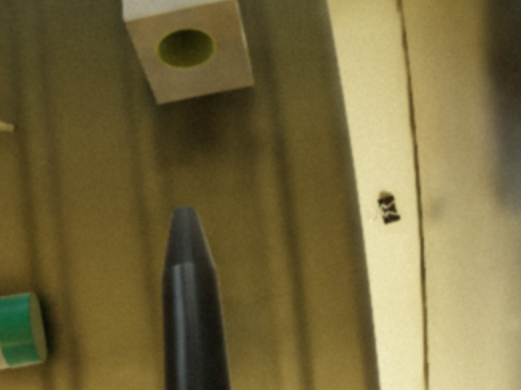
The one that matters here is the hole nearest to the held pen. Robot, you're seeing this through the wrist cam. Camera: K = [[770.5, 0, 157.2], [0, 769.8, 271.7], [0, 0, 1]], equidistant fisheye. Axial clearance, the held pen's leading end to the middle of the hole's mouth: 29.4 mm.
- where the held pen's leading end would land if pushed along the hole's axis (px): (168,69)
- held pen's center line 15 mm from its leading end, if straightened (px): (193,301)
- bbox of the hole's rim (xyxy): [157, 29, 214, 67]
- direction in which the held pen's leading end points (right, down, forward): [-0.04, -0.83, 0.55]
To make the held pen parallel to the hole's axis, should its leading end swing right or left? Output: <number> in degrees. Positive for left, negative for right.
1
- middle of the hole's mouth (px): (186,48)
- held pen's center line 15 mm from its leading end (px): (190,295)
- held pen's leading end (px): (184,212)
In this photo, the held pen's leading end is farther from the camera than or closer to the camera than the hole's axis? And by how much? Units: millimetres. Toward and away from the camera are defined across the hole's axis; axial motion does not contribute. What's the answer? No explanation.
4.9 mm farther
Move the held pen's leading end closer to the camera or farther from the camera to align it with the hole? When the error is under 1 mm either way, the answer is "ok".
closer
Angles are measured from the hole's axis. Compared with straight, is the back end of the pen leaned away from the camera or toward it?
Toward the camera
